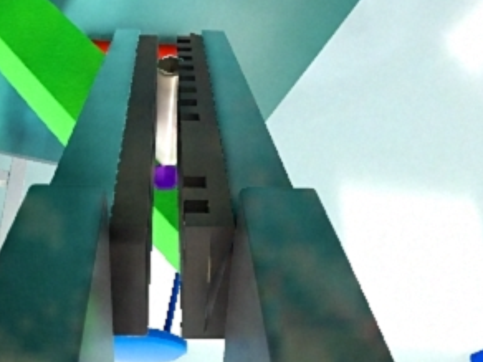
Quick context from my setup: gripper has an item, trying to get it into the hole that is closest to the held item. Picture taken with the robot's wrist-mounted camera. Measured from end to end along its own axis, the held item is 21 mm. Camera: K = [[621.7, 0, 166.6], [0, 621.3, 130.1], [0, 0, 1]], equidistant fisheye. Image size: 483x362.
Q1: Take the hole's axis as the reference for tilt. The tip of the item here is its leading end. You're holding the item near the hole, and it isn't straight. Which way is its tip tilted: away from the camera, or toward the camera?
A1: toward
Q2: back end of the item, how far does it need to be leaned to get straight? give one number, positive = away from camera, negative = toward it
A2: -3°
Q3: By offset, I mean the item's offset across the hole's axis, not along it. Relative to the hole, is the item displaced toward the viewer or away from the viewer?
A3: Toward the viewer
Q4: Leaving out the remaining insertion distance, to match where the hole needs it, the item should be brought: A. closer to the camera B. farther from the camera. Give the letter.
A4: B
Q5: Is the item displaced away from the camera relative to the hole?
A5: No
